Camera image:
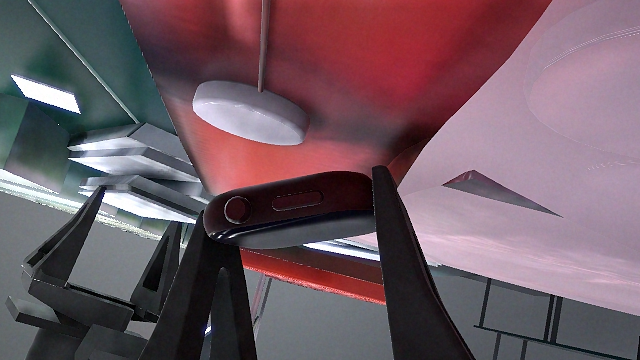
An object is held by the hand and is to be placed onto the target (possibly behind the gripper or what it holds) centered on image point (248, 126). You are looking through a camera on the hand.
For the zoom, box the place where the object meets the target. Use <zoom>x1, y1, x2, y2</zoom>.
<zoom>170, 0, 520, 350</zoom>
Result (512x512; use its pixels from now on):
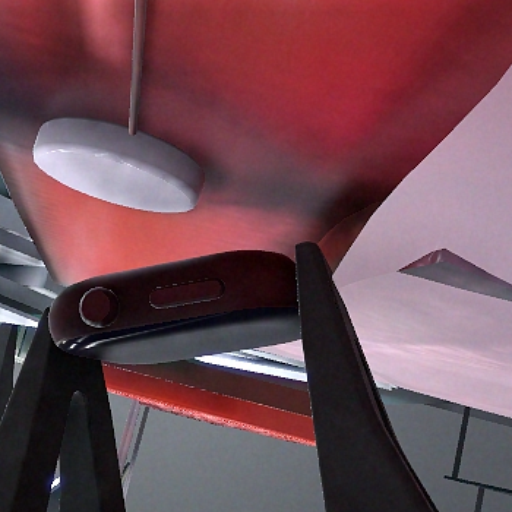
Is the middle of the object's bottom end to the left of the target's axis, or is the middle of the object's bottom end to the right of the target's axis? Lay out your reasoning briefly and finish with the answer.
Leading end at [189, 280], target at [115, 184]
Gap along the axis ≈ 12.3 mm
Pushed straight on, it lands at [206, 215]
Its miss has a component of 96.8 px right
Scale that way ≈ 5.64 px/mm
Offset = 96.8 / 5.64 = 17.2 mm
Answer: right
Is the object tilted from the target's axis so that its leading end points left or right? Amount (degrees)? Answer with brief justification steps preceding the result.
Leading end at [189, 280]
10 mm back along its center line: [195, 335]
If it were straight, that would be at [175, 334]
The difference has a component of 19.9 px right
At about 5.69 px/mm, that's 19.9 / 5.69 = 3.5 mm
Its rear end leans asin(3.5 / 10) = 20° that way, so its leading end points left
Answer: 20° left
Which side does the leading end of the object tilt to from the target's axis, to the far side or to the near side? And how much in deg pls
5° to the far side
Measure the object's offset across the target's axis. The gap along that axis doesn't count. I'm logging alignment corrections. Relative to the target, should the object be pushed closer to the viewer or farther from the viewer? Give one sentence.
It should be pushed closer to the viewer.
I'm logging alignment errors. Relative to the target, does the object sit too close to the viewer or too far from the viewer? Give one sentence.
It sits too far from the viewer.
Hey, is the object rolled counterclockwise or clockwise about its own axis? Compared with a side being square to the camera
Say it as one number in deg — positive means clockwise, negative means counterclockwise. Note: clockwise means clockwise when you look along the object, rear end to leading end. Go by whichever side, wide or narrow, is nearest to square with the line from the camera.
-17
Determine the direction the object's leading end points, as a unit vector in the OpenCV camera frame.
[-0.12, -0.97, 0.23]
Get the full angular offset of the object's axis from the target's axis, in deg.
21
